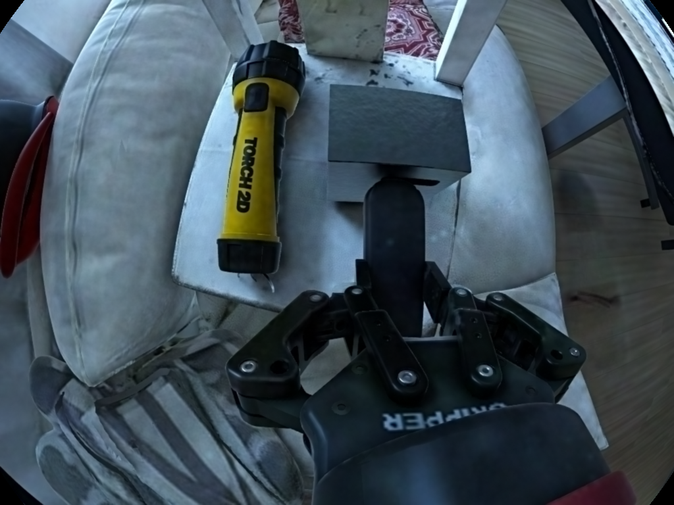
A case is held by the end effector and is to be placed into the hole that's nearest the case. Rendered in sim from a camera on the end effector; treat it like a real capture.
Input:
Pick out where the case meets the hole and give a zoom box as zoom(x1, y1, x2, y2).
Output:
zoom(330, 160, 540, 370)
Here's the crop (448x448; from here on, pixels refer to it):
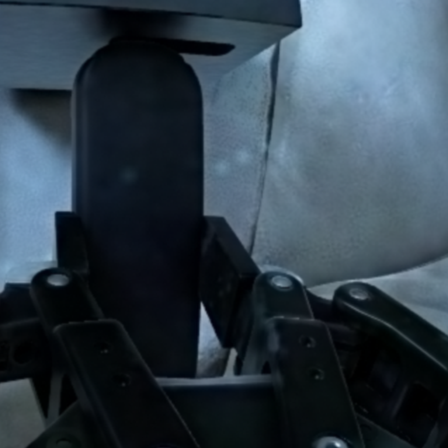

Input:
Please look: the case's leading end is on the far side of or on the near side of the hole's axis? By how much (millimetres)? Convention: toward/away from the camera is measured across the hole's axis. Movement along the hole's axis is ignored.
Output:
Near side, 5.6 mm

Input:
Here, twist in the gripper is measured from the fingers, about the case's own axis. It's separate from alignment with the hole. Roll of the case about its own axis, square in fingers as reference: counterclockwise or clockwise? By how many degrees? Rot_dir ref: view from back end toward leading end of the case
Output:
Clockwise, 6.4 degrees

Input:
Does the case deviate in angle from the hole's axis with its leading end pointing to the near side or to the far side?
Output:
Near side

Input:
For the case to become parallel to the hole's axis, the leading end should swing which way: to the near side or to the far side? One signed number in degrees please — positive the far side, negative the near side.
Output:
3.1

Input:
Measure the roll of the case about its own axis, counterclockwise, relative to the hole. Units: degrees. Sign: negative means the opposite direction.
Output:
-2.8

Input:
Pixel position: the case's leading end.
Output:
(136, 43)

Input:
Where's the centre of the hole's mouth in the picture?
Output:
(171, 46)

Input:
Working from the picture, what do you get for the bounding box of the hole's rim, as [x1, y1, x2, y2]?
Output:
[104, 34, 239, 56]

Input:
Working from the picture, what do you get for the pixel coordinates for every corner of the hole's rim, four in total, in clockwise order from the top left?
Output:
(113, 34), (239, 44), (222, 56), (104, 48)

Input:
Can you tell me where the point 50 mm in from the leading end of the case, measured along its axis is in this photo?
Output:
(137, 214)

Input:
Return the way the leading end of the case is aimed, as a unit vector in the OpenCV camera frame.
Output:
[0.00, -1.00, -0.02]

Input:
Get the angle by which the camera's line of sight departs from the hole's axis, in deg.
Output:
73.1 degrees

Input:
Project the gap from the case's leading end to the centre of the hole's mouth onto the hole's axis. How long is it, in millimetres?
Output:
0.7 mm

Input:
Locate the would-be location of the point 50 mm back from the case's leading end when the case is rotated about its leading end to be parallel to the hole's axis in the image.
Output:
(137, 214)

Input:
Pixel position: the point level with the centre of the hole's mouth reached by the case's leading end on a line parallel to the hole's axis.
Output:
(135, 41)
